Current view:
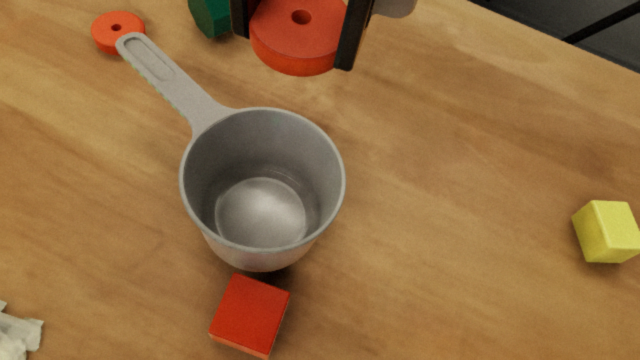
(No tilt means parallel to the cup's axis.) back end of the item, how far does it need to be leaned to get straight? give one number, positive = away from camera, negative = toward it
+3°
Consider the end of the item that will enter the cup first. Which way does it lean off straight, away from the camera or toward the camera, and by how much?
Away from the camera, 3°
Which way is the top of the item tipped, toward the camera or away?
toward
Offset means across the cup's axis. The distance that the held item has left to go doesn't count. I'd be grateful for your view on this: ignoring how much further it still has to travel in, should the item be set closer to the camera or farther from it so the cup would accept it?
closer
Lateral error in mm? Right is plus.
8.4 mm
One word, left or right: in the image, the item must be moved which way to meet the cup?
left
